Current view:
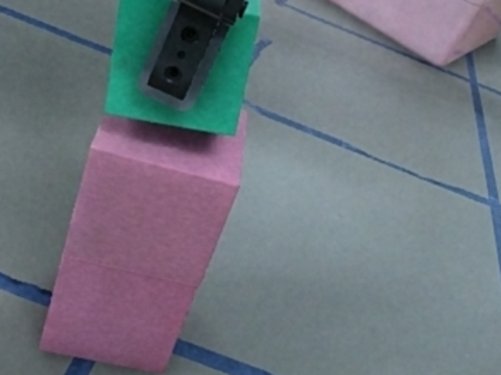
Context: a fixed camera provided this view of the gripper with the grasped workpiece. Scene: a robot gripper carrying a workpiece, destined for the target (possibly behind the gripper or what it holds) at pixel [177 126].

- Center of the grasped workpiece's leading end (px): (177, 102)
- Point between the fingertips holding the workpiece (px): (182, 66)
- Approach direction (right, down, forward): [-0.36, 0.82, 0.45]
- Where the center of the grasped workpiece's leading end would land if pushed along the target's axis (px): (170, 123)

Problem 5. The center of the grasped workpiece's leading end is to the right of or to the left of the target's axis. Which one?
Left

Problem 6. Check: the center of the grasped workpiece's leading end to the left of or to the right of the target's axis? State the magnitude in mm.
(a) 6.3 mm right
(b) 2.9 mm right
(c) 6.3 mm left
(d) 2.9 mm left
d

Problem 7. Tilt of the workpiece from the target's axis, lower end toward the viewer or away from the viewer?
Toward

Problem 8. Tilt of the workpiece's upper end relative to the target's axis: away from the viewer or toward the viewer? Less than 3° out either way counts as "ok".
Away

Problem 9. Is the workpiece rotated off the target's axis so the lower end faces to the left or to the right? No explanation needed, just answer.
Right

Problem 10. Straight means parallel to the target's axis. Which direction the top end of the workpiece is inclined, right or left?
It is inclined to the left.
